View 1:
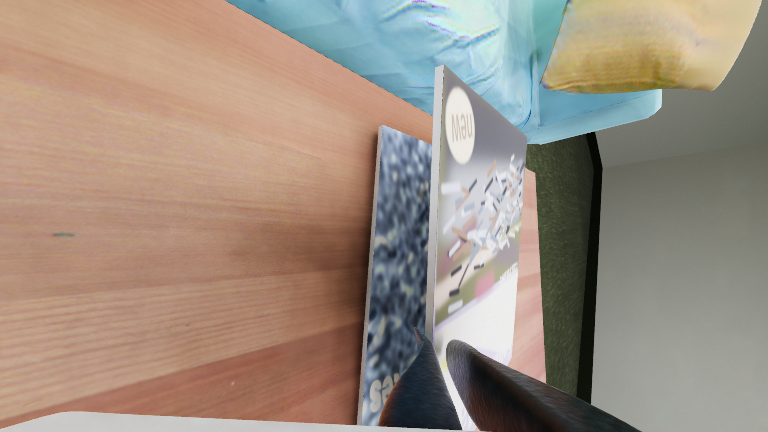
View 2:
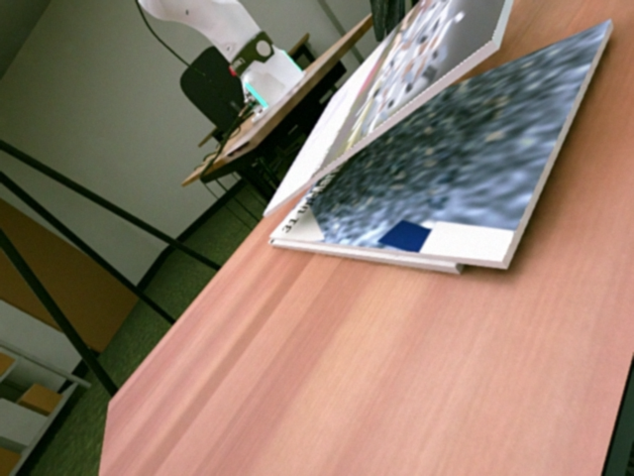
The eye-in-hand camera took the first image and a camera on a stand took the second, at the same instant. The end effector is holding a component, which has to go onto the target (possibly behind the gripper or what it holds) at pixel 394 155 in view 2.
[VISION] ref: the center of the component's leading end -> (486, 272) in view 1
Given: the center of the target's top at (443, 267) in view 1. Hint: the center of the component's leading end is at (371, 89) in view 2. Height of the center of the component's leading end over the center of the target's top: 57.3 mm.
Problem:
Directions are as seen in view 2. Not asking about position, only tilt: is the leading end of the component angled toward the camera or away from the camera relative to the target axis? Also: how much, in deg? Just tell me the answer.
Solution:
toward, 0.1 deg
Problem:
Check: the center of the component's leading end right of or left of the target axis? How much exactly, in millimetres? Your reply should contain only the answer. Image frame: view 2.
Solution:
right, 16 mm
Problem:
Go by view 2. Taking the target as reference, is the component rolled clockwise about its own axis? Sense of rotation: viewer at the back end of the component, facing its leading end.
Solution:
no
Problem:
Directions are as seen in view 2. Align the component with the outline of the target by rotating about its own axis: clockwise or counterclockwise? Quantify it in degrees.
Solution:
clockwise, 9.8 deg
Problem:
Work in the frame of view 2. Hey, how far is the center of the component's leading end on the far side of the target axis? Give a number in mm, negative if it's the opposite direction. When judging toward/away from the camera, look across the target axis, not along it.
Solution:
12
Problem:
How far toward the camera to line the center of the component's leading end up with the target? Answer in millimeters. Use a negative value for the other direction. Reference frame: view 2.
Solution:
12
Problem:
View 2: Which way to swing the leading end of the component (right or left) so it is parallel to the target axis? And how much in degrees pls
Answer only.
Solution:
left, 11.1 deg
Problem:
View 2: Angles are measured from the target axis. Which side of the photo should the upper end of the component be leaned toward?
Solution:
The right.
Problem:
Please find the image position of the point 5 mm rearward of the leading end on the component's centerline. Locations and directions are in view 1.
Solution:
(492, 274)
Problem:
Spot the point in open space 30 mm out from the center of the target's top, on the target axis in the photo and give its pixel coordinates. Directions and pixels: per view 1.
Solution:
(468, 269)
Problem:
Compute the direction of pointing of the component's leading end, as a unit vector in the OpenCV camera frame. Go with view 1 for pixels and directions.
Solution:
[-0.75, -0.08, 0.65]
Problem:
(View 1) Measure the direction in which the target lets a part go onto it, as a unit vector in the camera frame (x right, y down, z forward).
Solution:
[-0.66, 0.06, 0.74]
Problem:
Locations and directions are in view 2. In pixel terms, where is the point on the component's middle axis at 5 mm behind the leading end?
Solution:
(366, 85)
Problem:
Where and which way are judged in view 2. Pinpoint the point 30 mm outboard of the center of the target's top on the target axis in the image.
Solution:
(376, 130)
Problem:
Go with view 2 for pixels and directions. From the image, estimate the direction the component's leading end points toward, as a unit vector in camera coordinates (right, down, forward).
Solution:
[0.78, 0.53, 0.32]
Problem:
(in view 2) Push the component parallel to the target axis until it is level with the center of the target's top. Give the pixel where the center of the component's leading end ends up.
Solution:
(406, 141)
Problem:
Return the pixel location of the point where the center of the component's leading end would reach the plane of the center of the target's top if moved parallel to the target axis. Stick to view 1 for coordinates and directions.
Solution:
(431, 266)
